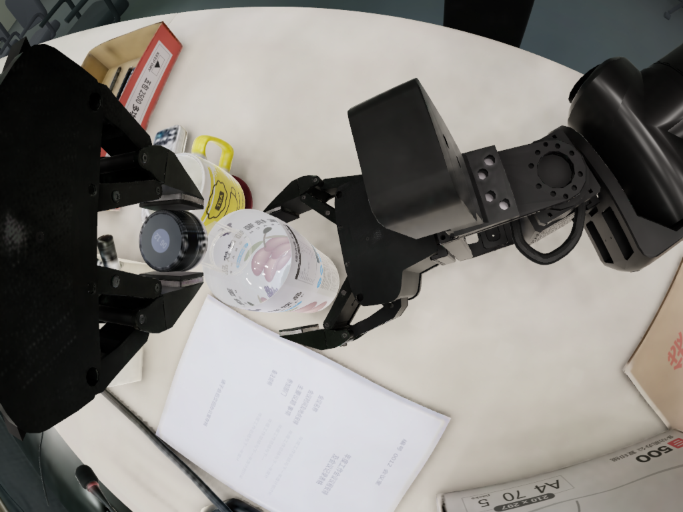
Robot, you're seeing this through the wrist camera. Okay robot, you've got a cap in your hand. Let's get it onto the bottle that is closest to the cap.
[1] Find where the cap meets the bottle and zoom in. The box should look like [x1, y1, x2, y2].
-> [150, 170, 270, 290]
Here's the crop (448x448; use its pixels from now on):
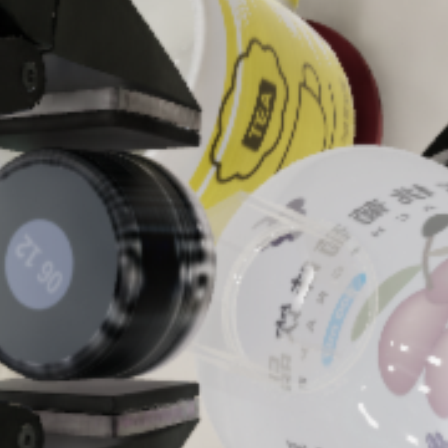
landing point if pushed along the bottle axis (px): [158, 278]
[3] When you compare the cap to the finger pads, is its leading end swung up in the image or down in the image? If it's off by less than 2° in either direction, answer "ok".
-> ok
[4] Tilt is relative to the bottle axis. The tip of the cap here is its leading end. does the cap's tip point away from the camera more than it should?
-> yes
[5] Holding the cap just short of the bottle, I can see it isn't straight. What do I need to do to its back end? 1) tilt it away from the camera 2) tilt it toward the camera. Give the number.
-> 1
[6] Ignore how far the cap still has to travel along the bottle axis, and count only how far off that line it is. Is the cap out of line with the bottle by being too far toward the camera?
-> No
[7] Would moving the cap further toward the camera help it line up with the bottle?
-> Yes
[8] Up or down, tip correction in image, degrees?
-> Down 10°
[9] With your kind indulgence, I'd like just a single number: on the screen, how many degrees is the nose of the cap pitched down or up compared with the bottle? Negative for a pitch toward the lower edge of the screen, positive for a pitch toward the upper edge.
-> +10°
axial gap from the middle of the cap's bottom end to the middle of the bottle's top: 8.8 mm
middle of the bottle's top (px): [234, 279]
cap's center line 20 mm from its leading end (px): [40, 263]
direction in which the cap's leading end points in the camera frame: [0.11, -0.03, 0.99]
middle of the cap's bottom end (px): [122, 265]
